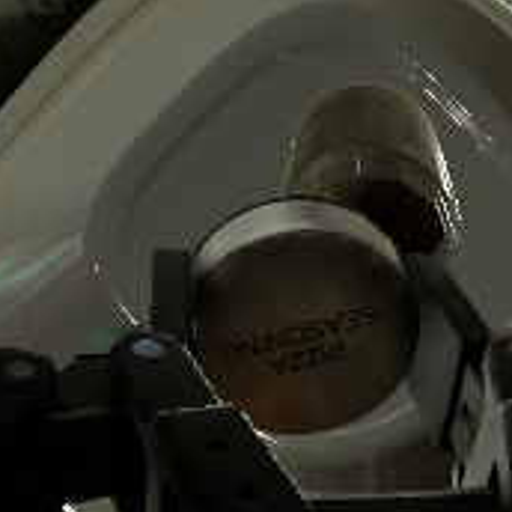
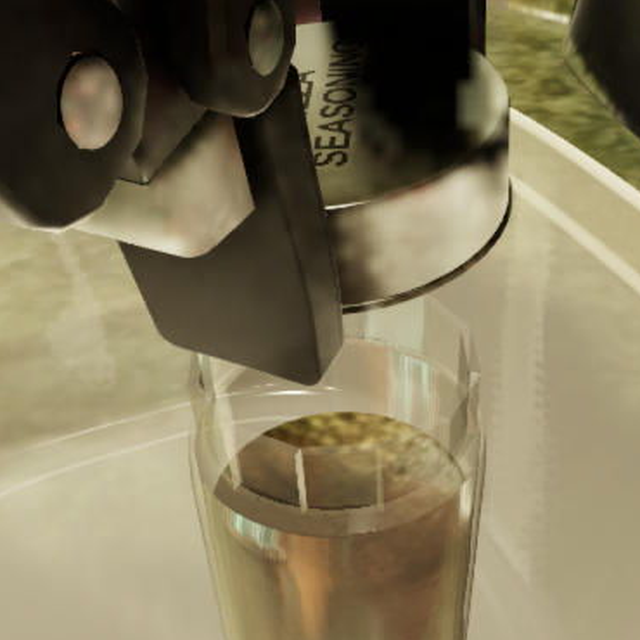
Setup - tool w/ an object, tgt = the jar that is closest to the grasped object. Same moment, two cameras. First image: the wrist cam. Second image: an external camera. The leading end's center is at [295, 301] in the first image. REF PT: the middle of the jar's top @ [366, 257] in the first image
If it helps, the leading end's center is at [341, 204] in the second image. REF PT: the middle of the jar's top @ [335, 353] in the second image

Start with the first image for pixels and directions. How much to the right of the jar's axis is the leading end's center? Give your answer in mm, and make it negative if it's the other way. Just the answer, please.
-13.5
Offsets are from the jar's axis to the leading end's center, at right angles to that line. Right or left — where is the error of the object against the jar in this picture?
Left
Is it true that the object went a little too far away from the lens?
Yes
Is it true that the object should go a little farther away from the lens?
No
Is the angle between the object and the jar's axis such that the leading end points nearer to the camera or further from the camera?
Nearer
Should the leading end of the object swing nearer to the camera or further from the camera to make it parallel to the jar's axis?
Further
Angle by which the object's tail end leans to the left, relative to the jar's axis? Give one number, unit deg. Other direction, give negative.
-9
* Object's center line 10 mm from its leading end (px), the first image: [299, 328]
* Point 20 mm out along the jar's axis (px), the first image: [367, 300]
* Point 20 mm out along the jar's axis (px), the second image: [329, 213]
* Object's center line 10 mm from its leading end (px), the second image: [329, 135]
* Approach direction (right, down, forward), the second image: [-0.04, 0.73, 0.68]
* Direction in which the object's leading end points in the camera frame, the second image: [0.06, 0.64, 0.77]
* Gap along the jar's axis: 13.5 mm
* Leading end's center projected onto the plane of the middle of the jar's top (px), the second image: [344, 292]
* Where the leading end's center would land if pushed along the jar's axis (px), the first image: [300, 273]
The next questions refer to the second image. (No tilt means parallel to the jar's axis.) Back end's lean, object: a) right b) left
b
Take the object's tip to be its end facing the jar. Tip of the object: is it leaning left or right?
Right.
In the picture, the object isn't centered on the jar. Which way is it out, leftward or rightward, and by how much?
Rightward, 1.5 mm
